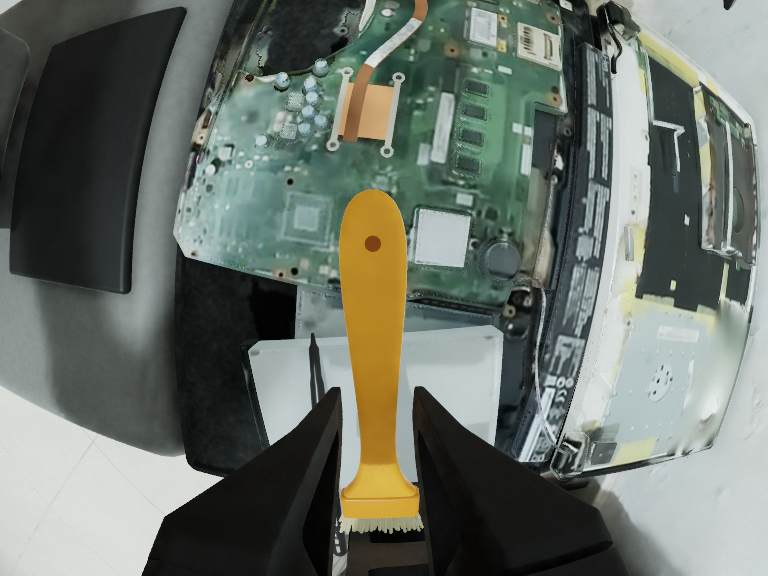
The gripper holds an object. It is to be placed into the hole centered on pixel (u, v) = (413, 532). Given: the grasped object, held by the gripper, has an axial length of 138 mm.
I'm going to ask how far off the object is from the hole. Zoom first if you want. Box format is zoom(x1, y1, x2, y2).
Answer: zoom(240, 206, 610, 576)
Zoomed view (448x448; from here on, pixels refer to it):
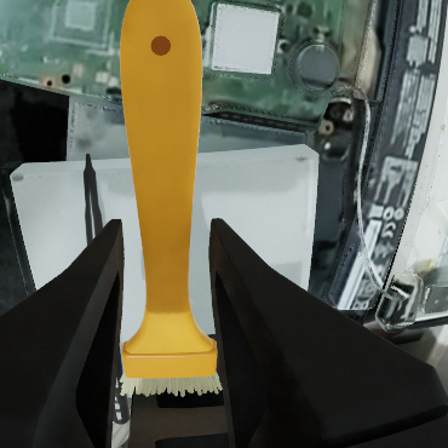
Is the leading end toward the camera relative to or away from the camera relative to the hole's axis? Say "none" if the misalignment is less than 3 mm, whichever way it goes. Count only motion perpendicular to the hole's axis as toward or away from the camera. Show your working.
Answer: Leading end at (171, 389), hole at (210, 395)
Gap along the axis ≈ 3.5 mm
Pushed straight in, it lands at (171, 395)
Its miss has a component of 2.7 px away from the camera
Scale that way ≈ 1.85 px/mm
Offset = 2.7 / 1.85 = 1.5 mm
Answer: none
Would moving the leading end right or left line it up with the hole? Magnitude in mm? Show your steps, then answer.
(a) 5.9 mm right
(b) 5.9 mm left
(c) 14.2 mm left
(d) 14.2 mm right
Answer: Leading end at (171, 389), hole at (210, 395)
Gap along the axis ≈ 3.5 mm
Pushed straight in, it lands at (171, 395)
Its miss has a component of 38.4 px left
Scale that way ≈ 2.7 px/mm
Offset = 38.4 / 2.7 = 14.2 mm
Answer: d
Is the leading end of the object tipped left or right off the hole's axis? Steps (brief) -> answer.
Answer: Leading end at (171, 389)
50 mm back along its center line: (168, 294)
If it were straight, that would be at (162, 283)
The difference has a component of 5.7 px right
At about 3.29 px/mm, that's 5.7 / 3.29 = 1.7 mm
Its tail end leans asin(1.7 / 50) = 2° that way, so its leading end points left
Answer: Left
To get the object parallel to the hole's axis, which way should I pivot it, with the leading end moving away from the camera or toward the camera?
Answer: Toward
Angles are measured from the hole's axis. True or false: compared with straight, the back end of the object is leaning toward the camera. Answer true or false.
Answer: true
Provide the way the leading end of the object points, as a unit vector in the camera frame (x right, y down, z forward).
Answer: [0.01, 0.97, 0.24]
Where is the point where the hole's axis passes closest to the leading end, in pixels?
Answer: (210, 390)
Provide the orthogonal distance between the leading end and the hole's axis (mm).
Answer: 14.3 mm
